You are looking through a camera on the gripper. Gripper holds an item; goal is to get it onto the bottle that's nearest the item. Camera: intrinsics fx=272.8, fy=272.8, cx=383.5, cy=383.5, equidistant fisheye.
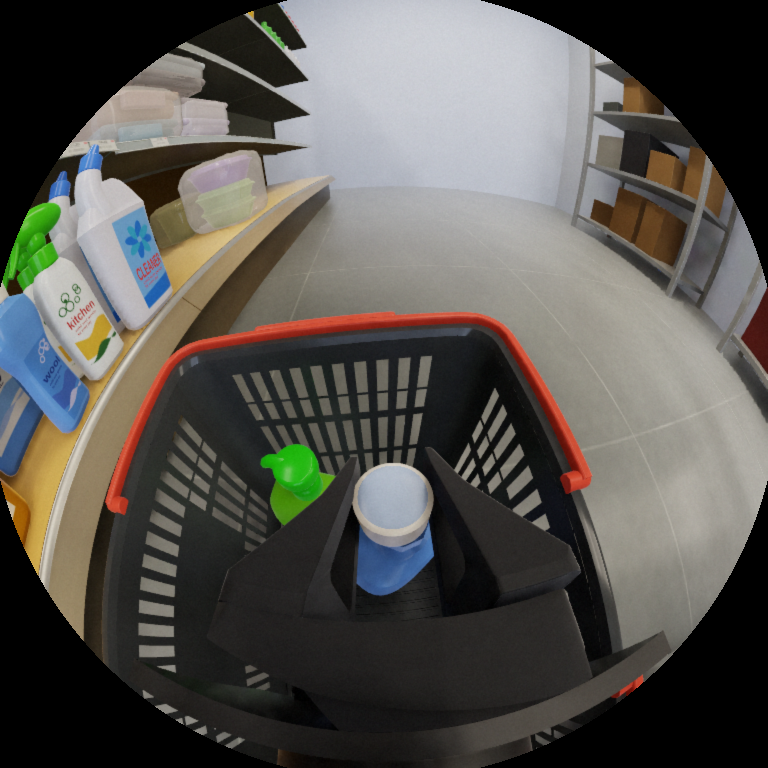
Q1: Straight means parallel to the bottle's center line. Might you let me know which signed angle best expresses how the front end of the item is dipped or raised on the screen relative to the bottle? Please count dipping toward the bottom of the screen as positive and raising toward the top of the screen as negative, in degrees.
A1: +3°

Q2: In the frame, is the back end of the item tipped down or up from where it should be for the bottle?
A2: up

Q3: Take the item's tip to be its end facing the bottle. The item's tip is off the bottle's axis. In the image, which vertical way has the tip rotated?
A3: Down

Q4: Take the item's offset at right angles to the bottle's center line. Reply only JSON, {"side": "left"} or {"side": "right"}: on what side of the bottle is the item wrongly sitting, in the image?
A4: {"side": "left"}

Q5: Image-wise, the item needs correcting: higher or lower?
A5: Lower

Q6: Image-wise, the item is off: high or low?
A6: High
